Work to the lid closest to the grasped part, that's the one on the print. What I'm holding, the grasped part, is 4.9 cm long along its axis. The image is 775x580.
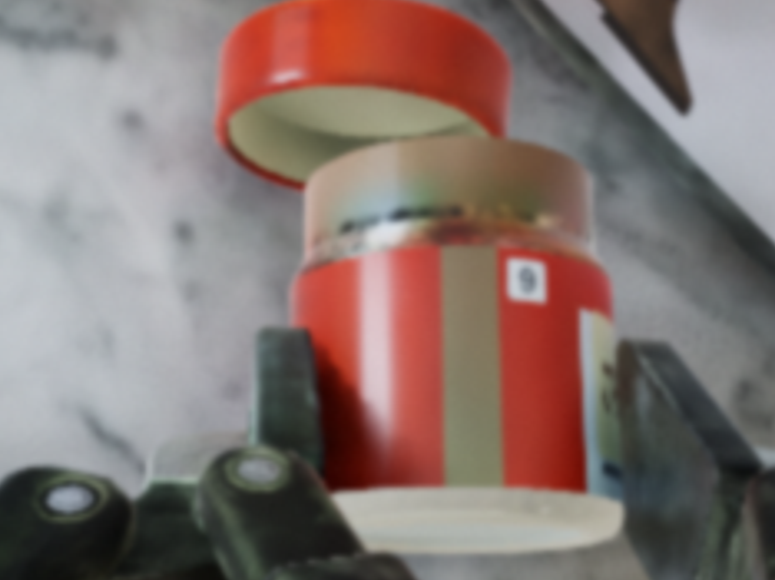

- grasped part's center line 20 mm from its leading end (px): (448, 327)
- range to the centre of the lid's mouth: 19.0 cm
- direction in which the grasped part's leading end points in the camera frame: [0.02, -0.97, 0.25]
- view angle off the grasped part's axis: 69 degrees
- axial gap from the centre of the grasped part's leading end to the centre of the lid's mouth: 8.3 mm
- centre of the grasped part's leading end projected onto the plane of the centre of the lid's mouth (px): (449, 138)
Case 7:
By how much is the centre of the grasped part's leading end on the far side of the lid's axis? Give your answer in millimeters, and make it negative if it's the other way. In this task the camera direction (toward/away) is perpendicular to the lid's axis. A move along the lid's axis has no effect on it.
-4.9
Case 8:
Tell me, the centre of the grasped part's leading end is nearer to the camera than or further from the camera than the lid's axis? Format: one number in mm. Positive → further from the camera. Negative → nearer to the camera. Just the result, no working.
-4.9
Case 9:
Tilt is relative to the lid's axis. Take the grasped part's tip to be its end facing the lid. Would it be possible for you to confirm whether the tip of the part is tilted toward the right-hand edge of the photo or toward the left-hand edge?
It is tilted toward the left-hand edge.
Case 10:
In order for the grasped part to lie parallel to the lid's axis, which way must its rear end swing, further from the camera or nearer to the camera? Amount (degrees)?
1 degree nearer
